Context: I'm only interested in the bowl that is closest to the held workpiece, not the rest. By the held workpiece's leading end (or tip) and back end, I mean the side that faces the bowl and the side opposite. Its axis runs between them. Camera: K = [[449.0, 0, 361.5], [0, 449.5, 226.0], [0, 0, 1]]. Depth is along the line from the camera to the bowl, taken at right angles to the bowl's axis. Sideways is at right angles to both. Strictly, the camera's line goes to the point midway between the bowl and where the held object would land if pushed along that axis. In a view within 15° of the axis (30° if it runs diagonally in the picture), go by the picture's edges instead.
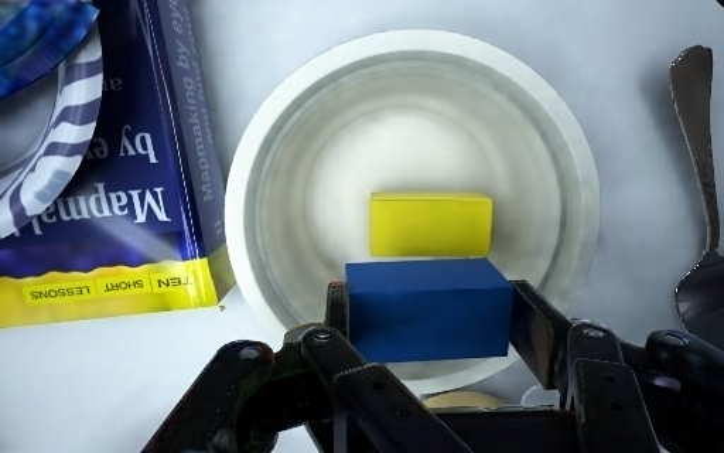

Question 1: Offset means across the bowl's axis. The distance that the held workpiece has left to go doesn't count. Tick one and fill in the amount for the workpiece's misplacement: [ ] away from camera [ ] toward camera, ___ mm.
Away from camera, 23.9 mm
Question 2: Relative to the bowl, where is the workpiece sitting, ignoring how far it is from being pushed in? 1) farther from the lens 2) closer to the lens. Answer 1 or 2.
1
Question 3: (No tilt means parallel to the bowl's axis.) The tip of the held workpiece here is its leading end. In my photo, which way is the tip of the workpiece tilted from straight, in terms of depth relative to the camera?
Toward the camera
